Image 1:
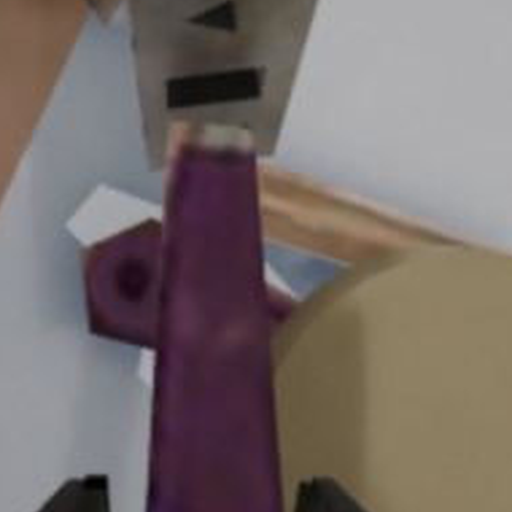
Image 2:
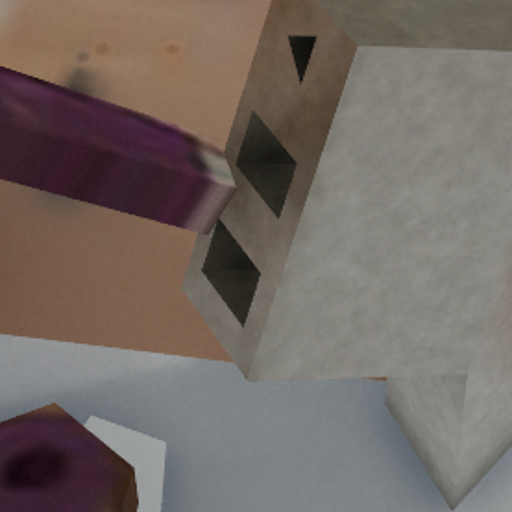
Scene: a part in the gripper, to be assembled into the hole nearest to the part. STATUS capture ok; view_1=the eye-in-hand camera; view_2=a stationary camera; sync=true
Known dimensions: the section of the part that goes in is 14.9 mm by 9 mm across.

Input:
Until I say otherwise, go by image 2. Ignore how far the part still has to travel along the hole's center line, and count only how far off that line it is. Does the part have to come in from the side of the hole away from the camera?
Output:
Yes

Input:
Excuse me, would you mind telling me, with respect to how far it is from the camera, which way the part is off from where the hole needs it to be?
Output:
Too far from the camera
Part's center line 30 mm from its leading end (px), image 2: (43, 134)
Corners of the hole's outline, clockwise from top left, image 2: (252, 109), (297, 163), (278, 219), (235, 164)
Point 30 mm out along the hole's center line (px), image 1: (241, 266)
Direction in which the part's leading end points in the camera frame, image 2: [0.80, 0.29, 0.53]
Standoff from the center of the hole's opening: 6.3 mm

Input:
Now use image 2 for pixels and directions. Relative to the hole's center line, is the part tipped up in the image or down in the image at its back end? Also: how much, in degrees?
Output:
Up, 15°
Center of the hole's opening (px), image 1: (215, 88)
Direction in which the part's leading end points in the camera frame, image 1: [0.02, -0.92, 0.39]
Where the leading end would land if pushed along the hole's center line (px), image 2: (251, 187)
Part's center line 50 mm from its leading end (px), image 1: (210, 431)
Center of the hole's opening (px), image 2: (265, 164)

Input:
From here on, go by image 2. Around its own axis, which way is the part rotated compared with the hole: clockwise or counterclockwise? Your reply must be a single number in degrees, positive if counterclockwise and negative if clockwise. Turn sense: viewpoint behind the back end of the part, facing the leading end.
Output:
-5

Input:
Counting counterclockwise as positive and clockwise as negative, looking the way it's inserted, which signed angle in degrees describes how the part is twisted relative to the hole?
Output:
-5°
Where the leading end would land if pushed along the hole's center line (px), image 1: (203, 105)
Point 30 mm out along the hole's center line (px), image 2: (88, 162)
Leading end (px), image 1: (208, 140)
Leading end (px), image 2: (215, 187)
